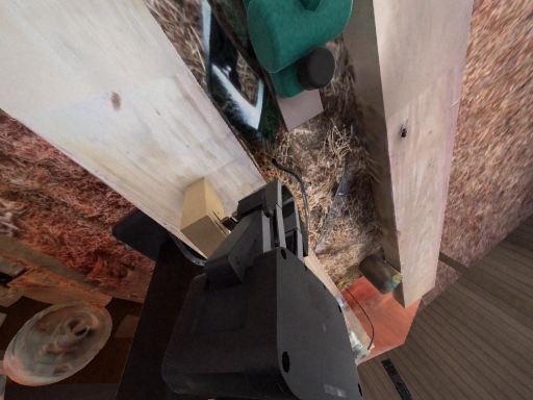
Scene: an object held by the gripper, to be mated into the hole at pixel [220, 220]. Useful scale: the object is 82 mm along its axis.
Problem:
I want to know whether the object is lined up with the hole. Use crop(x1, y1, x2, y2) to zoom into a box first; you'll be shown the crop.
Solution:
crop(200, 180, 310, 290)
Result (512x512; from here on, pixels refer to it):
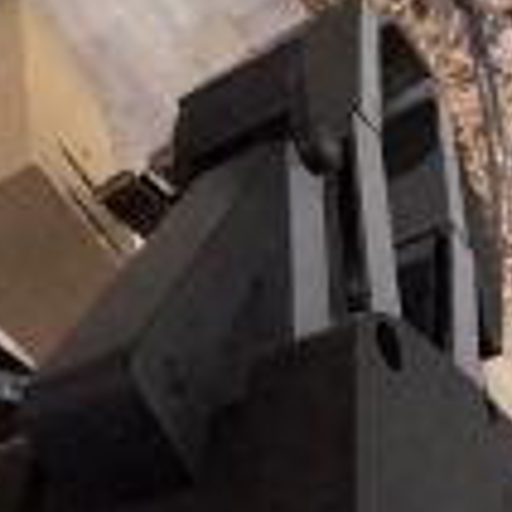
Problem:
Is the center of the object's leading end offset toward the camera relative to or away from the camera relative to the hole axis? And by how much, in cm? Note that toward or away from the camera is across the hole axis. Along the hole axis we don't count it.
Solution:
Can't tell exactly from this view: probably between 1.30 cm toward and 1.00 cm away. A closer look or another angle would help.
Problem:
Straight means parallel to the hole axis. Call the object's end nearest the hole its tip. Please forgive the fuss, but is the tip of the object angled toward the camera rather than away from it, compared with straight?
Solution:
No
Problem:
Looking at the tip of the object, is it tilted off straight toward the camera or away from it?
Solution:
Away
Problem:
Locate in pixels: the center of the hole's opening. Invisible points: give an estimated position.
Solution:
(94, 190)
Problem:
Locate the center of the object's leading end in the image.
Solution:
(130, 224)
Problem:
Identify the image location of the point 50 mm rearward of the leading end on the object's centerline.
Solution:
(299, 124)
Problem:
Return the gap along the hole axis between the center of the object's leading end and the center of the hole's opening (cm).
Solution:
0.35 cm
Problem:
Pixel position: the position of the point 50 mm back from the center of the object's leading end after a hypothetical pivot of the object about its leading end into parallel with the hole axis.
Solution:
(308, 119)
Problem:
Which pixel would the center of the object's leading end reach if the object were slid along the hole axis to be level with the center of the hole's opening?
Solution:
(117, 232)
